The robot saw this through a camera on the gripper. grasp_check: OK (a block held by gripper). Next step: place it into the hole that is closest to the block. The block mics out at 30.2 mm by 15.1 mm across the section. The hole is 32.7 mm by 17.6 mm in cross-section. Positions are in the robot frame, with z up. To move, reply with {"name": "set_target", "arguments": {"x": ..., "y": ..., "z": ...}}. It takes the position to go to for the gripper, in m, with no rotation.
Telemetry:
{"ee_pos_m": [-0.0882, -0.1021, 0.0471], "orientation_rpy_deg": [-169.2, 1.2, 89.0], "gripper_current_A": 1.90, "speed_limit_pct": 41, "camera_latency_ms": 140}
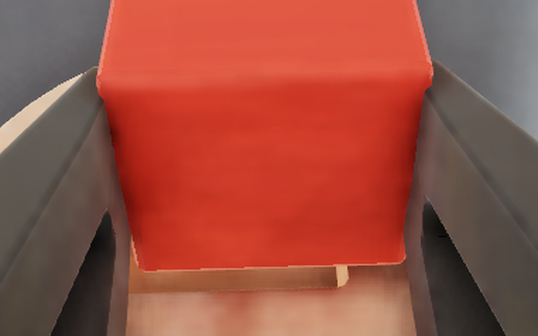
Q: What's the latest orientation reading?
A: [-169.2, 1.2, 89.0]
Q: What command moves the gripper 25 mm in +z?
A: {"name": "set_target", "arguments": {"x": -0.0882, "y": -0.1021, "z": 0.0721}}
